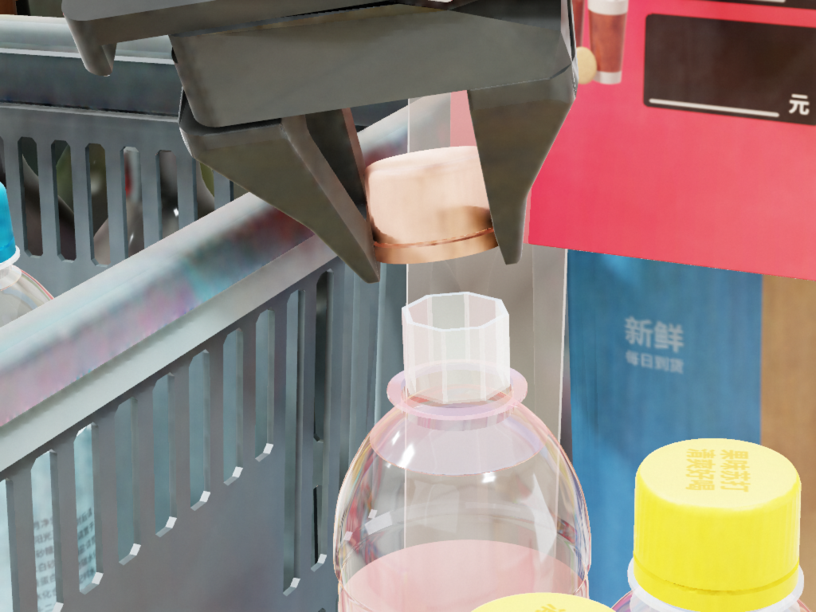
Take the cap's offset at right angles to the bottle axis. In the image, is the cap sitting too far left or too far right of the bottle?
Left
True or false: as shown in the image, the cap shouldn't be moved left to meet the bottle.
True
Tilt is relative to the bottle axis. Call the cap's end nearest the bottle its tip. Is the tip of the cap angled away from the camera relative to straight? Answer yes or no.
no
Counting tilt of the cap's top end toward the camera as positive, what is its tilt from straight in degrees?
-9°
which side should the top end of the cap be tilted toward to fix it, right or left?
right
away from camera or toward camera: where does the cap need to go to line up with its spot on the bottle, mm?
toward camera, 6.8 mm
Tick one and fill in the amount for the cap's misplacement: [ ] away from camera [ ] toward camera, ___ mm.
Away from camera, 6.8 mm
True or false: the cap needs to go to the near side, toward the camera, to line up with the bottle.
True
